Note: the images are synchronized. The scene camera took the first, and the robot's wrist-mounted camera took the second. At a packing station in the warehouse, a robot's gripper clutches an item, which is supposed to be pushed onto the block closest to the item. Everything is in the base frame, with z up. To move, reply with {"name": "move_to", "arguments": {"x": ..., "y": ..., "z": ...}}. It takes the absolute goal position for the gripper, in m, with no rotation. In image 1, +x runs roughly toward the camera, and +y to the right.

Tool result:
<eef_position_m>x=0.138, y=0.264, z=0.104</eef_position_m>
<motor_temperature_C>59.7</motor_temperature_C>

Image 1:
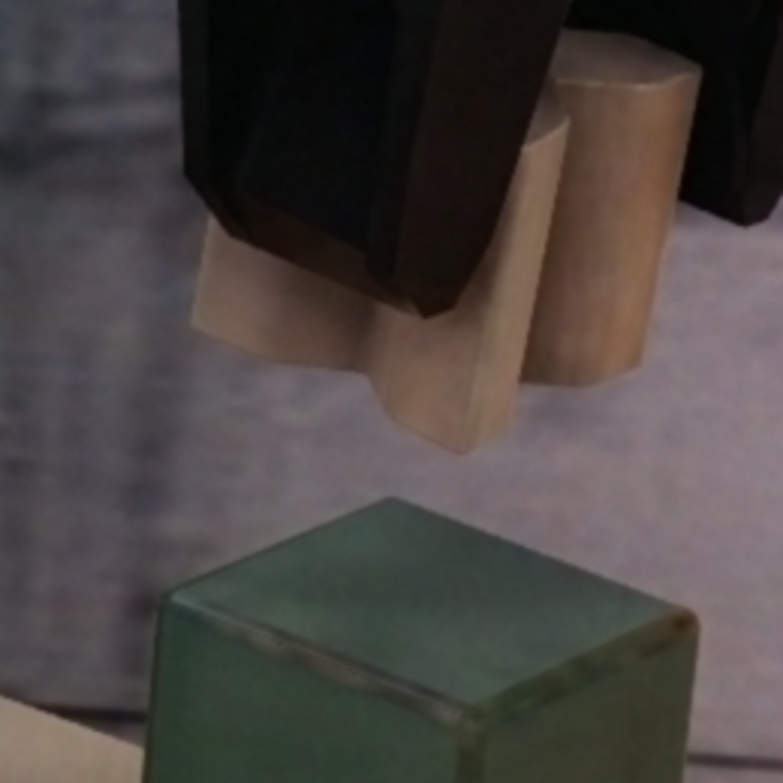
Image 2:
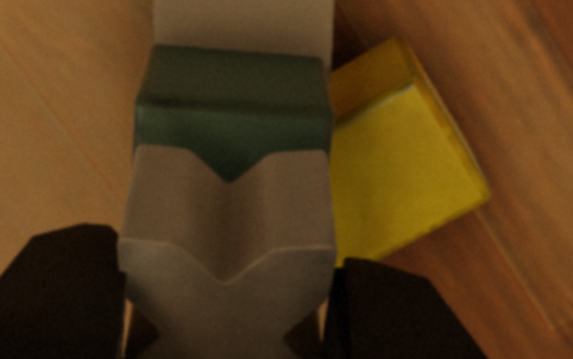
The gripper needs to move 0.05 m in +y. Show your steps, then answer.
Now at x=0.138, y=0.264, z=0.104
Move by x=0.000, y=0.050, z=0.000
x: 0.138 + 0.000 = 0.138
y: 0.264 + 0.050 = 0.314
z: 0.104 + 0.000 = 0.104
=> {"name": "move_to", "arguments": {"x": 0.138, "y": 0.314, "z": 0.104}}
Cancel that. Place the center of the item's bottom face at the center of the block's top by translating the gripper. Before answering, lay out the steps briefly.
Now at x=0.138, y=0.264, z=0.104
Move by x=0.002, y=0.003, z=-0.019
x: 0.138 + 0.002 = 0.140
y: 0.264 + 0.003 = 0.267
z: 0.104 - 0.019 = 0.085
=> {"name": "move_to", "arguments": {"x": 0.140, "y": 0.267, "z": 0.085}}
